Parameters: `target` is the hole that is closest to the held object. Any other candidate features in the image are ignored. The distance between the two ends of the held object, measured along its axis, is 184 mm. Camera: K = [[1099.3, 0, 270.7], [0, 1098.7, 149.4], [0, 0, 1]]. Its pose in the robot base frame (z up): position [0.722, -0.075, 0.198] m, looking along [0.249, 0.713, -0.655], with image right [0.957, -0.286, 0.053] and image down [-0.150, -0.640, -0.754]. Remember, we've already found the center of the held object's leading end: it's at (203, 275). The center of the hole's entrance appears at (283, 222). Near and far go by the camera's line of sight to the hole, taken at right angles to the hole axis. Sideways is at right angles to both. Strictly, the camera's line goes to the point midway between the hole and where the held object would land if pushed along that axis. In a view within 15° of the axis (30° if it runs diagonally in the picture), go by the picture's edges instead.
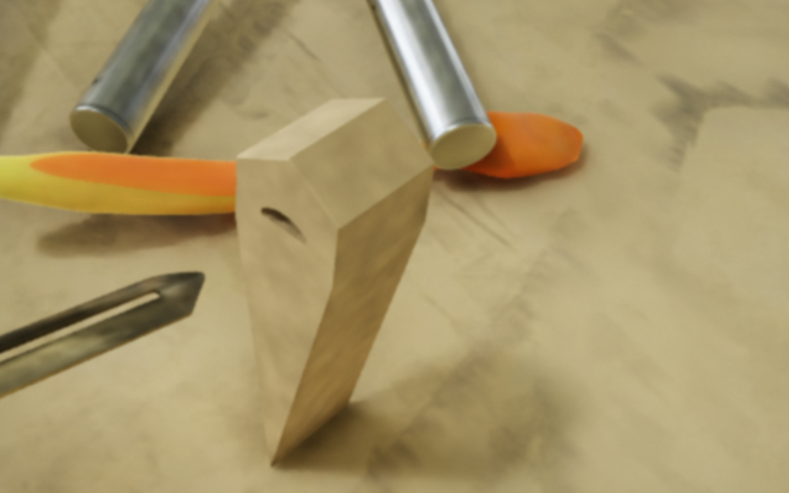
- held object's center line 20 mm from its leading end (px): (101, 320)
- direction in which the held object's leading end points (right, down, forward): [0.69, -0.25, 0.67]
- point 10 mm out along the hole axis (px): (239, 251)
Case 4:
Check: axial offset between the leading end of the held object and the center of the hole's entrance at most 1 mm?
no
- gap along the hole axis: 17.5 mm
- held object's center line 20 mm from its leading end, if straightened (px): (101, 343)
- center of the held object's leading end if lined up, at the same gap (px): (204, 274)
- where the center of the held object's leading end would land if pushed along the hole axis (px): (282, 222)
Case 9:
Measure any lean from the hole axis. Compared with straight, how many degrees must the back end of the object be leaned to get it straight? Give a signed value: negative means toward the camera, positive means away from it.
+10.0°
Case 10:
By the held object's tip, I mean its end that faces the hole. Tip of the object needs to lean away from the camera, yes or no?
No
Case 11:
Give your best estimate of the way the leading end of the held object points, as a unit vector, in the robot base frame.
[0.87, 0.44, -0.22]
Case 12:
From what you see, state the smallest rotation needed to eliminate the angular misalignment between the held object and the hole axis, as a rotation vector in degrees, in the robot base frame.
[6, -11, 1]
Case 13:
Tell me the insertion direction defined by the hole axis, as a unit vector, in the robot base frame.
[0.88, 0.47, 0.00]
